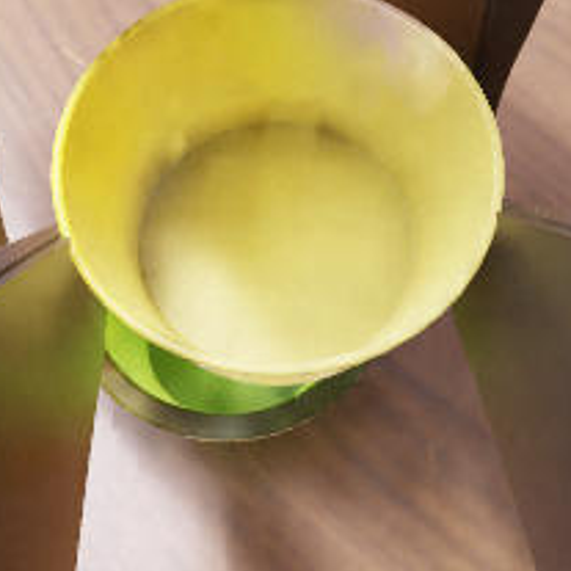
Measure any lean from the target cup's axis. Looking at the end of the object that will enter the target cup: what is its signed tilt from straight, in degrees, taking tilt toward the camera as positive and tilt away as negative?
-3°

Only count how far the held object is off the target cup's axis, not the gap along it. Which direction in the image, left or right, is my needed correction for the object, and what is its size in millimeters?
Left, 8.1 mm

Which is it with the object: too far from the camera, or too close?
Too close to the camera, 3.5 mm.

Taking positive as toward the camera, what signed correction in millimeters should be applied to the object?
-3.5 mm

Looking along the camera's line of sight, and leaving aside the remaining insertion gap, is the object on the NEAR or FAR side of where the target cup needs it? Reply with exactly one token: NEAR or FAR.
NEAR
